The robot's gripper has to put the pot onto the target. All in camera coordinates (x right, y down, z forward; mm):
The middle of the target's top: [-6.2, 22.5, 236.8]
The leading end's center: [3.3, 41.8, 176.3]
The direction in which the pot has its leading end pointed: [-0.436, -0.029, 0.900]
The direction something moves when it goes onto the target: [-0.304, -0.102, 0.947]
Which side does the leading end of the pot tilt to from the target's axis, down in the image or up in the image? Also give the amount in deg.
down, 4 degrees

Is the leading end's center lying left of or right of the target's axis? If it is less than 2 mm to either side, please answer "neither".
left

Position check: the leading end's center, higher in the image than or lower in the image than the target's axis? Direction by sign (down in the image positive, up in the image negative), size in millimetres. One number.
12.7

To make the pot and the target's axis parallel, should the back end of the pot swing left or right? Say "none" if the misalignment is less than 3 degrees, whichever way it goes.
left
